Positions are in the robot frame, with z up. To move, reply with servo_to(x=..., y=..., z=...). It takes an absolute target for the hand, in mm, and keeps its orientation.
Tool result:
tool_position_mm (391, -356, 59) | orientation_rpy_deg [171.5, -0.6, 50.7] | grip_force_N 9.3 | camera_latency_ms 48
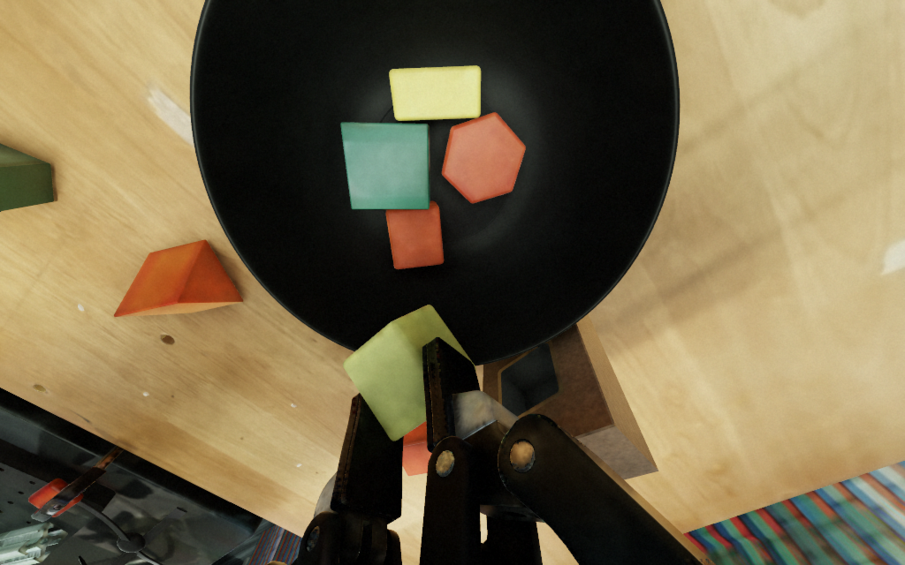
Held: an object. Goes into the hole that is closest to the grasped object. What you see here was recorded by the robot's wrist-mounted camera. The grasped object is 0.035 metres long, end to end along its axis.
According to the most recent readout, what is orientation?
[171.5, -0.6, 50.7]
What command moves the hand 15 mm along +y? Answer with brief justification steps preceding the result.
Now at (391, -356, 59)
Move by (0, 15, 0)
x: 391 + 0 = 391
y: -356 + 15 = -341
z: 59 + 0 = 59
Answer: servo_to(x=391, y=-341, z=59)
